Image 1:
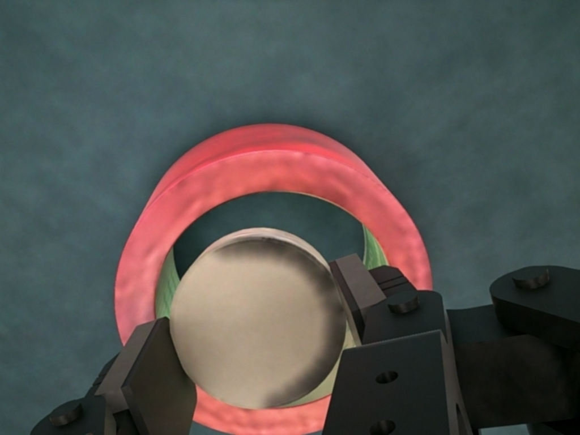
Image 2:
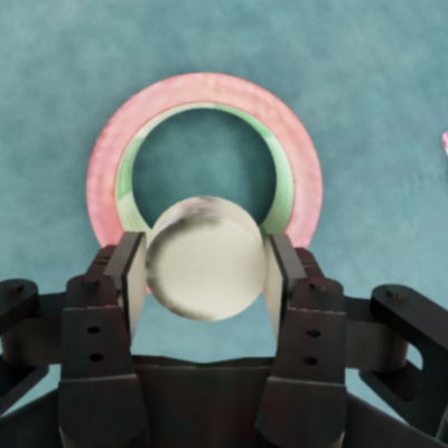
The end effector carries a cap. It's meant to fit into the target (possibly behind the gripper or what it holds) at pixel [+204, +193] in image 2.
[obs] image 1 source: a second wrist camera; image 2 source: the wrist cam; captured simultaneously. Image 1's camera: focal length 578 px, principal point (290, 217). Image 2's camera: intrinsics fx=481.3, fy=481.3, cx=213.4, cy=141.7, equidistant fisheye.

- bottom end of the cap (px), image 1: (261, 305)
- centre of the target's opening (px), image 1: (276, 307)
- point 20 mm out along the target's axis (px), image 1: (280, 340)
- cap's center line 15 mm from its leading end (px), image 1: (258, 321)
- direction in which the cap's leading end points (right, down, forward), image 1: [-0.01, -0.10, 0.99]
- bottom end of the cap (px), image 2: (205, 247)
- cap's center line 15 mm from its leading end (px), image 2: (205, 268)
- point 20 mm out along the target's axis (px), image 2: (204, 200)
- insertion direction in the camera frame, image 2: [-0.02, -0.03, 1.00]
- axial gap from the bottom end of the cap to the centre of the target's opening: 27.9 mm
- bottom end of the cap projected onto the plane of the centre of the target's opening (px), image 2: (205, 231)
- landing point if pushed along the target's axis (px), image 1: (258, 263)

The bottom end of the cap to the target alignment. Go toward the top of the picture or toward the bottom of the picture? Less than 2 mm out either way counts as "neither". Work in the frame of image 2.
up

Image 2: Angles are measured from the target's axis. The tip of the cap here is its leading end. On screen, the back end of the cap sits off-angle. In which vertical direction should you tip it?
Up

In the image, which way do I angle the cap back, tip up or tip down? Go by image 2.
Tip down

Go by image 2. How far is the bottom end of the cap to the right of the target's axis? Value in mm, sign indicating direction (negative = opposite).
+0.3

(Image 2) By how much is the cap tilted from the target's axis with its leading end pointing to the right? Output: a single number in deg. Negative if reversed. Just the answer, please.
+0.7

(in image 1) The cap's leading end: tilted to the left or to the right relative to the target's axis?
right
